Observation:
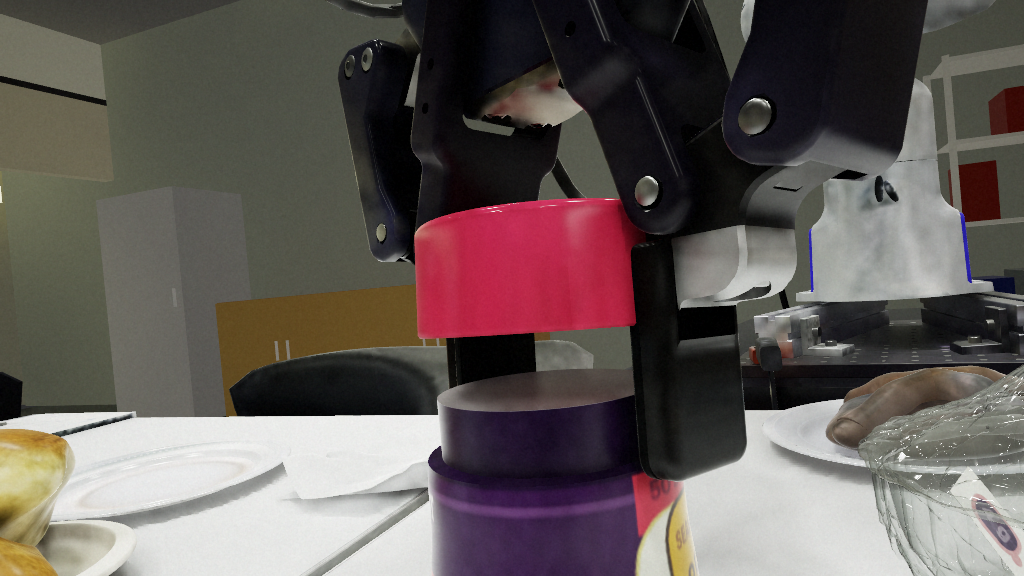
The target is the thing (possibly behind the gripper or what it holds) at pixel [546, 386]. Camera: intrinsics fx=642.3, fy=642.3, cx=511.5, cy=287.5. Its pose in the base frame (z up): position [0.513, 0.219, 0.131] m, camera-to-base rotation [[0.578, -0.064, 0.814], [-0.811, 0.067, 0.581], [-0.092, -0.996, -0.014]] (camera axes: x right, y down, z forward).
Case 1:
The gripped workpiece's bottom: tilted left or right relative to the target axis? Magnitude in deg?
1.2 degrees left

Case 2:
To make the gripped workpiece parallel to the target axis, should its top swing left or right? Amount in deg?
1.2 degrees left

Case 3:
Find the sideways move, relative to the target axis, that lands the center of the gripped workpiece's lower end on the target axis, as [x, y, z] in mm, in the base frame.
[-0.8, 1.7, 0.0]

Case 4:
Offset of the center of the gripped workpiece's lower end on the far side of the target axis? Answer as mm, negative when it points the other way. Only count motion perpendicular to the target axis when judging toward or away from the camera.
-0.3

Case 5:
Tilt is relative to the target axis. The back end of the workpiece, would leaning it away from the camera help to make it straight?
No

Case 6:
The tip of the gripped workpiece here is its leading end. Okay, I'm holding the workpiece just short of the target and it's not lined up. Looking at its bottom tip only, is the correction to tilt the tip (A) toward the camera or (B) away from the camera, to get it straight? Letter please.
B

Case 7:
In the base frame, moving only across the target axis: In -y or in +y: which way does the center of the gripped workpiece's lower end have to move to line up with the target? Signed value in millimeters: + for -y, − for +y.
-1.7

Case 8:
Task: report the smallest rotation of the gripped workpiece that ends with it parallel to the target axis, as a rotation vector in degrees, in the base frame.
[1, -4, 0]

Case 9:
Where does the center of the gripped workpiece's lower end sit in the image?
[550, 329]

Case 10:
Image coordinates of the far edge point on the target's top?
[545, 370]

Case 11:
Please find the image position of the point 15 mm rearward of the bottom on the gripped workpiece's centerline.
[545, 252]

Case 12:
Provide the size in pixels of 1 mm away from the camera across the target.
0.9

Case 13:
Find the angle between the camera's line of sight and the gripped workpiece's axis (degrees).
89.3

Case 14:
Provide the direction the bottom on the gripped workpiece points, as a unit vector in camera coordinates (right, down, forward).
[0.07, 1.00, -0.06]

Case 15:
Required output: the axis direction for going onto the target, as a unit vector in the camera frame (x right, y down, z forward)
[0.09, 1.00, 0.01]

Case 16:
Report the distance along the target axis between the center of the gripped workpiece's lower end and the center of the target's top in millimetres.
10.9 mm

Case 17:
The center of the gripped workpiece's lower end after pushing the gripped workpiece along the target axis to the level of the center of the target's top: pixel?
[556, 386]

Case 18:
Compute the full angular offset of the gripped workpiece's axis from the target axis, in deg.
4.3
